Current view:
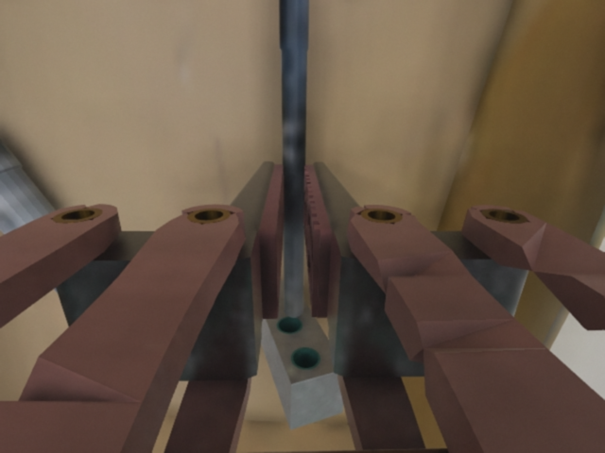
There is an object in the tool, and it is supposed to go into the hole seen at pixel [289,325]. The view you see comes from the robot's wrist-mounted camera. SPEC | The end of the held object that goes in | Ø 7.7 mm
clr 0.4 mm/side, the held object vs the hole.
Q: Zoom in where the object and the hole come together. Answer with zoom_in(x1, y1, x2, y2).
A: zoom_in(250, 240, 370, 360)
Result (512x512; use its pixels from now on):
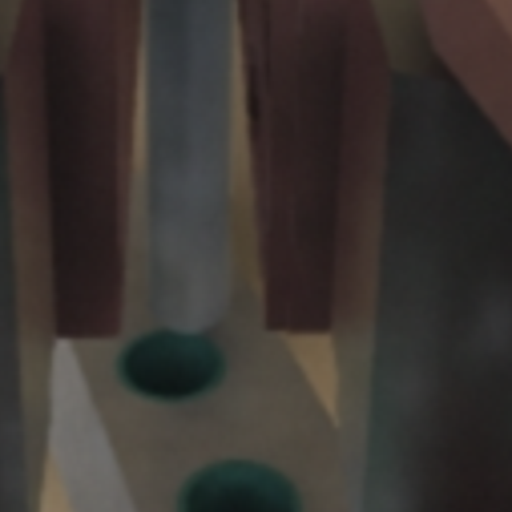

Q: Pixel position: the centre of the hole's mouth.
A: [171, 364]

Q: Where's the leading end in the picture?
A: [189, 312]

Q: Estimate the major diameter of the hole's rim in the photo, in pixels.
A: 94 px

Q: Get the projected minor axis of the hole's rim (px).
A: 63 px

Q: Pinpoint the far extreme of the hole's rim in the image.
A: [172, 334]

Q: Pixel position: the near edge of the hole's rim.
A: [170, 397]

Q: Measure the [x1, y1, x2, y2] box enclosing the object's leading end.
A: [148, 287, 229, 339]

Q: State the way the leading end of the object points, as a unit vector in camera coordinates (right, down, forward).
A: [-0.01, 0.92, 0.38]

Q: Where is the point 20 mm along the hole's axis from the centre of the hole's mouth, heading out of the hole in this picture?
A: [173, 174]

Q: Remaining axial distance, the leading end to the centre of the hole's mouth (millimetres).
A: 0.5 mm

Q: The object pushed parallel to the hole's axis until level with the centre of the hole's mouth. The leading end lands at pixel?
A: [188, 317]

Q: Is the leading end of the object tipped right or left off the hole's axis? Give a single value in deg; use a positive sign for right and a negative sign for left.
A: 1

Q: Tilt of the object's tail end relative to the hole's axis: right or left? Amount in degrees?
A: Left, 1°

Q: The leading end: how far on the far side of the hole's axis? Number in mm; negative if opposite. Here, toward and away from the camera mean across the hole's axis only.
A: 6.8

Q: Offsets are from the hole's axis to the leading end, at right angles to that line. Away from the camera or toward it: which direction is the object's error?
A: Away from the camera.

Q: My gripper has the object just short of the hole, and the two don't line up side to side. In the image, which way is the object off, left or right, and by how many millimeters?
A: Right, 1.6 mm

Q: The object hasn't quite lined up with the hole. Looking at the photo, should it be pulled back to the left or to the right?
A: It should be pulled back to the left.

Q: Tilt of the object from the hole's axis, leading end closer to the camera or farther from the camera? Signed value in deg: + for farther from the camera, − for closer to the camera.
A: 0
